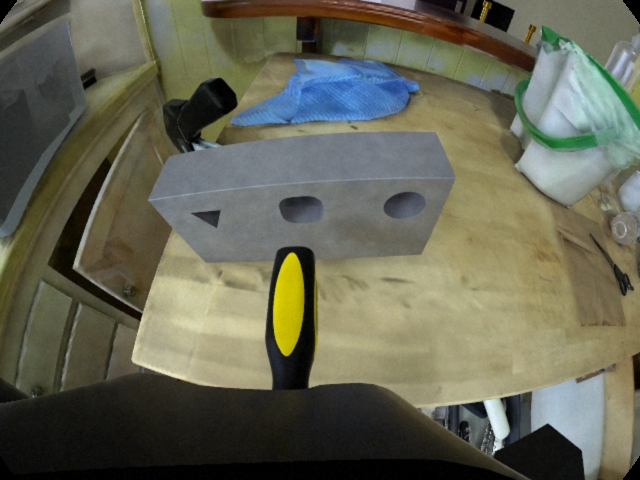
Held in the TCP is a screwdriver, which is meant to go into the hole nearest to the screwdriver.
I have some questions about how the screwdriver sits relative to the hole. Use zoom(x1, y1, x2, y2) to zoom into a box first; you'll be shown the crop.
zoom(130, 190, 390, 450)
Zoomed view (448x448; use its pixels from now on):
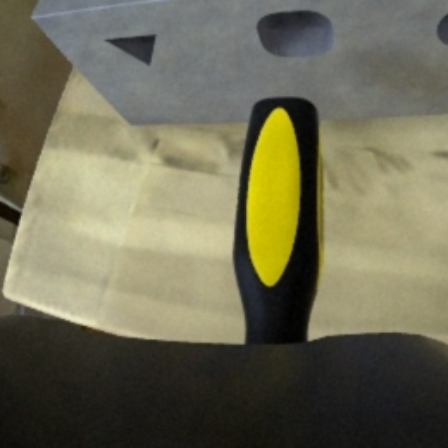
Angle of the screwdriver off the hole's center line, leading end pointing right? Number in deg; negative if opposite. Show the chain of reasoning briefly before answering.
Leading end at (286, 107)
50 mm back along its center line: (279, 252)
If it were straight, that would be at (280, 252)
The difference has a component of 0.9 px left
At about 3.31 px/mm, that's 0.9 / 3.31 = 0.3 mm
Its rear end leans asin(0.3 / 50) = 0° that way
Answer: 0
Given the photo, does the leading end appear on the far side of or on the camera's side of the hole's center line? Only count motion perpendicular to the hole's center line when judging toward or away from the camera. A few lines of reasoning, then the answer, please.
Leading end at (286, 107), hole at (296, 35)
Gap along the axis ≈ 28.9 mm
Pushed straight in, it lands at (290, 39)
Its miss has a component of 4.4 px away from the camera
Scale that way ≈ 1.59 px/mm
Offset = 4.4 / 1.59 = 2.8 mm
Answer: Far side
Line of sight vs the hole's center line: 53 degrees
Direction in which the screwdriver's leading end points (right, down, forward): [0.01, -0.86, 0.52]
